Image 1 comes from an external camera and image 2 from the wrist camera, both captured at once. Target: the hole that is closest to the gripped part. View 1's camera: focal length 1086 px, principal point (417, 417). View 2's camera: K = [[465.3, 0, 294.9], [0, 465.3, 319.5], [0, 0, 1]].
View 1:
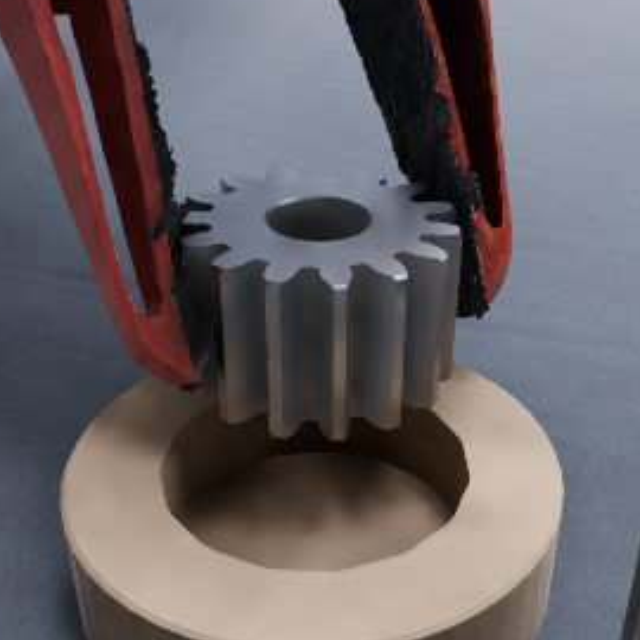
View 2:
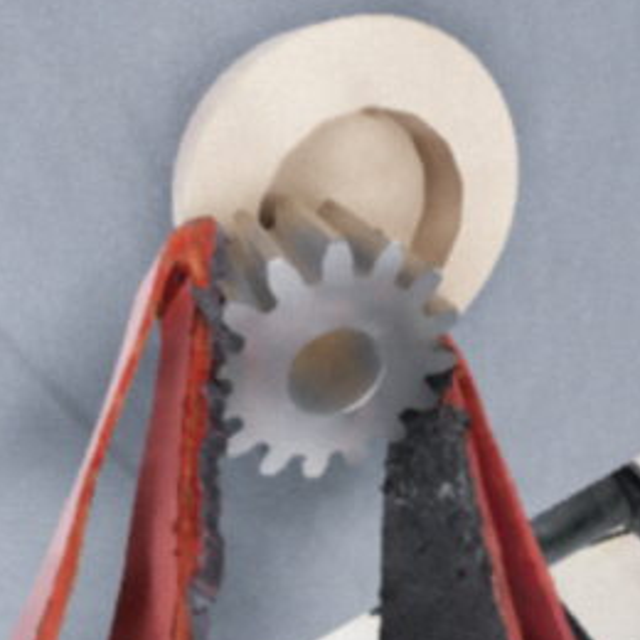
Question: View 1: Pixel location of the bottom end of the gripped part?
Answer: (318, 364)
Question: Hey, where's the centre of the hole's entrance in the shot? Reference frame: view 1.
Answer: (316, 464)
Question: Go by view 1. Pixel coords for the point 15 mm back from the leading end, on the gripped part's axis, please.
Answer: (318, 280)
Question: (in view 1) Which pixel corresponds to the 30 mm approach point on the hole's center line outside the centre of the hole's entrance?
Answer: (313, 283)
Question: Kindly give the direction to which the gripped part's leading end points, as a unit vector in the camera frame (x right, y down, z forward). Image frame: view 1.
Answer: [-0.05, 0.82, 0.57]
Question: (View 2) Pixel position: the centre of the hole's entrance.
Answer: (365, 229)
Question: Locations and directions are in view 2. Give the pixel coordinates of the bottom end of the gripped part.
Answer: (290, 302)
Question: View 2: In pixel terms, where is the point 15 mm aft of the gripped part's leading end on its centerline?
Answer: (315, 340)
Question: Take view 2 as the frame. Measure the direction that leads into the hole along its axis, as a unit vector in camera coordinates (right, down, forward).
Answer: [-0.30, -0.45, 0.84]
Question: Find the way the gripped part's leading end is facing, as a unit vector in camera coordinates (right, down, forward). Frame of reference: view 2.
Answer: [-0.28, -0.46, 0.84]
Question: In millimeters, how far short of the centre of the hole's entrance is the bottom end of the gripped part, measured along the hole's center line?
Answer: 3.8 mm
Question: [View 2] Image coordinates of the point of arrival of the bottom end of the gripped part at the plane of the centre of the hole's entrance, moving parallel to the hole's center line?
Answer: (285, 295)
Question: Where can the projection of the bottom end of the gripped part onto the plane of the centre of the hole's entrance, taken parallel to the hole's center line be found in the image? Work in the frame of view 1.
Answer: (319, 383)
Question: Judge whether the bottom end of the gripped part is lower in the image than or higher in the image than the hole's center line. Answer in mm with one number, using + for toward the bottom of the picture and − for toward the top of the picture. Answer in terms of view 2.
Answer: 12.1
